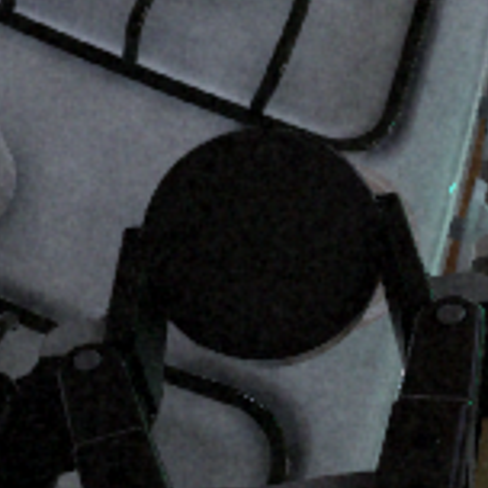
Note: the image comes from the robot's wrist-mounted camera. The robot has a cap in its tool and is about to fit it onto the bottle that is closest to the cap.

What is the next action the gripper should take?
Swing the cap's back end 13° right and 3° down in the image, pivoting on its leading end. Move the cap 24.4 mm right and 9.6 mm up in the image. Then push it straight on.
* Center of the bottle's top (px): (352, 233)
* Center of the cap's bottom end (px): (266, 257)
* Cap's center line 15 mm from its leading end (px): (262, 242)
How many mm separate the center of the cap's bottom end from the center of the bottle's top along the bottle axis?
Unclear from this far: about 5 to 27 mm. A closer look would help.
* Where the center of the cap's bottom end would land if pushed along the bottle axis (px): (254, 268)
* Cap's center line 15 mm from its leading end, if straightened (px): (278, 246)
